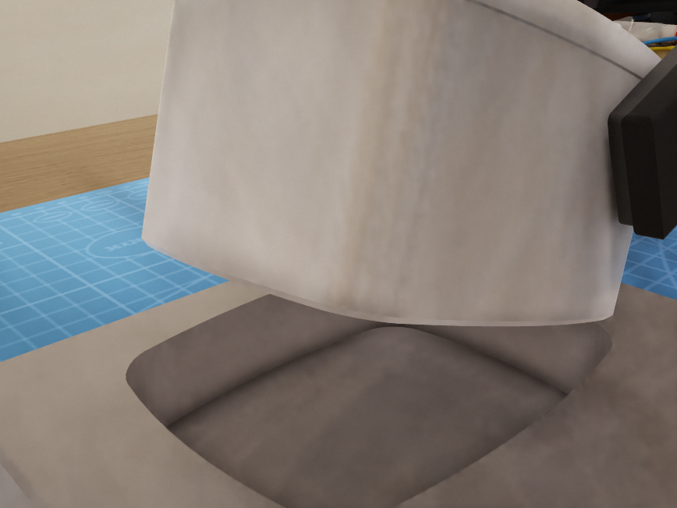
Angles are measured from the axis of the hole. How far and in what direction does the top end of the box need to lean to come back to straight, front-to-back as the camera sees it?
17° toward the camera
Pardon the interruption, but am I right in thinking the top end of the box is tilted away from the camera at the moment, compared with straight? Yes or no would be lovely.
Yes
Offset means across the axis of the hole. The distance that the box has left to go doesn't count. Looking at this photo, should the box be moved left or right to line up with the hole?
It should be moved left.
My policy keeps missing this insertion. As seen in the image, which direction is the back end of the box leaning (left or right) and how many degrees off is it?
Right, 9 degrees
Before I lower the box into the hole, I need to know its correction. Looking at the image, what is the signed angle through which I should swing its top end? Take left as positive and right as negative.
9°
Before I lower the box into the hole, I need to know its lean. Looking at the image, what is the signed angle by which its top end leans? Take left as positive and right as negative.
-9°
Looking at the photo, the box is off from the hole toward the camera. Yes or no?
No
